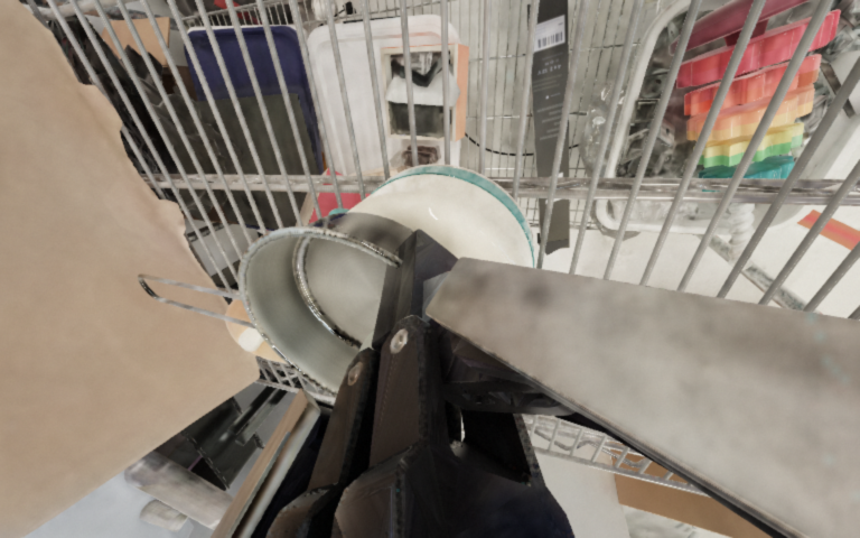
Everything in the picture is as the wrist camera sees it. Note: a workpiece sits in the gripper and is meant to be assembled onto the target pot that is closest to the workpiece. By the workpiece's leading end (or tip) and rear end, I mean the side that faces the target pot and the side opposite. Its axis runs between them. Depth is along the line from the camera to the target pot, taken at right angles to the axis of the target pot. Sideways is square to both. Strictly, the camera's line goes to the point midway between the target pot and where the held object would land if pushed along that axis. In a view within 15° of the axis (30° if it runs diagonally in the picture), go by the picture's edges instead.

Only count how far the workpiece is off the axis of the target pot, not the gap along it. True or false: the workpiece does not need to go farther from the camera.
False
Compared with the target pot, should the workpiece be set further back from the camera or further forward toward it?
Further back
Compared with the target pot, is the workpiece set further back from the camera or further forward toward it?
Further forward
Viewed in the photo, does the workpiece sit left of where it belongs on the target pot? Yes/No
Yes
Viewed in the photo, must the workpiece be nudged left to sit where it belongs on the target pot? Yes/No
No
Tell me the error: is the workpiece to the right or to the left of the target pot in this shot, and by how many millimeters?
To the left, 18.3 millimeters
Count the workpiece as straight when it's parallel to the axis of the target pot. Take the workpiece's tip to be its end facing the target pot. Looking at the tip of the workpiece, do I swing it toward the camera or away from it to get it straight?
Away
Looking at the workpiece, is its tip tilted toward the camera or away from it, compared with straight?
toward
